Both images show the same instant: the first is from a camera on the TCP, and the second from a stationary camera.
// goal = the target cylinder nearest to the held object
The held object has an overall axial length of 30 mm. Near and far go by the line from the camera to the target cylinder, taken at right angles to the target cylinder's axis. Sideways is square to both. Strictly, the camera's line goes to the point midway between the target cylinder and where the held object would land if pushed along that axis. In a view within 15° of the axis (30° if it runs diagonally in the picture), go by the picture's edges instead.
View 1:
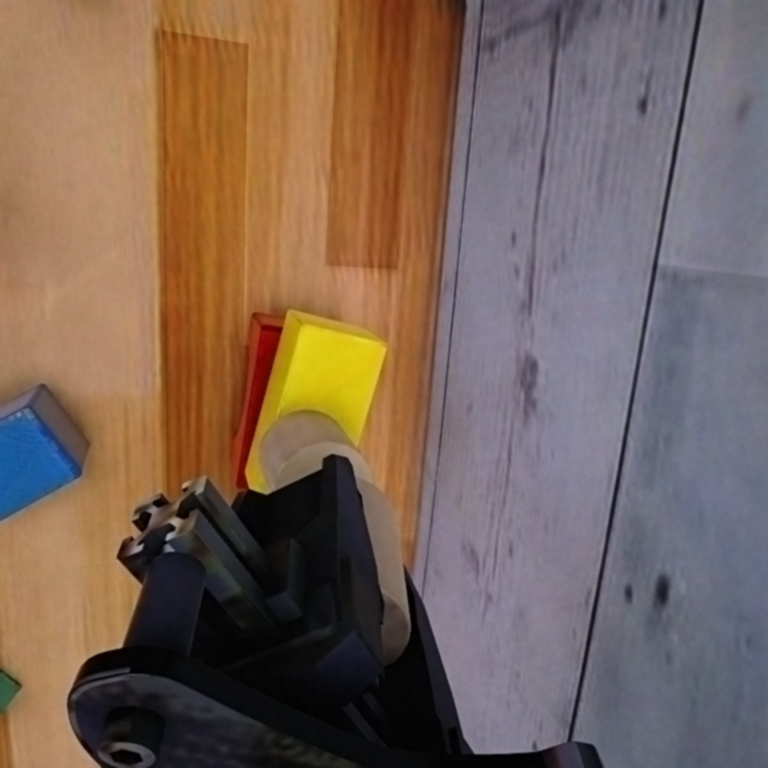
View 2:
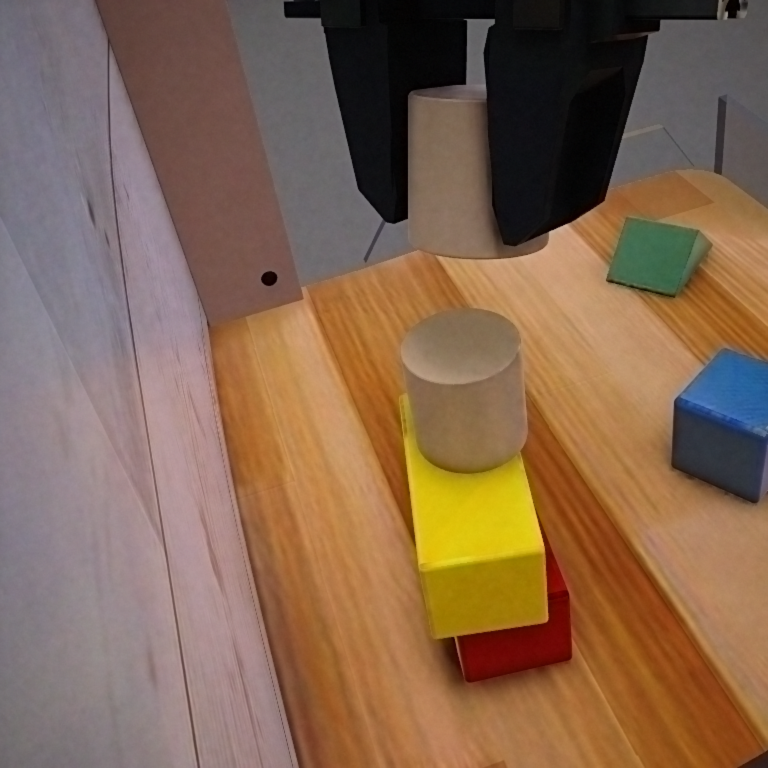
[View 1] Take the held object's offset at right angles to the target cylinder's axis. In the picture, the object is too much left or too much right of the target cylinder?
Too much left
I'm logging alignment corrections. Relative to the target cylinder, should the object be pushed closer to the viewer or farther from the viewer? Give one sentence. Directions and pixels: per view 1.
It should be pushed farther from the viewer.
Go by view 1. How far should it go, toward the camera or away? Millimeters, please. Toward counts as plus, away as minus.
-7 mm
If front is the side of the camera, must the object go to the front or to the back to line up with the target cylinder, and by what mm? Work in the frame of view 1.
To the back, 7 mm.
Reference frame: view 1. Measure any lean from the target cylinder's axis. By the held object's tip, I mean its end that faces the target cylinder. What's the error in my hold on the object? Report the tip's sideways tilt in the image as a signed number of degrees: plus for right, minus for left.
18°
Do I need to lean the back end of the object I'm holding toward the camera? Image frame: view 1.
Yes.
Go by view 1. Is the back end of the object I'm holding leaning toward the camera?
No.
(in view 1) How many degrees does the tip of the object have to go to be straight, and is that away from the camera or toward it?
7°, away from the camera
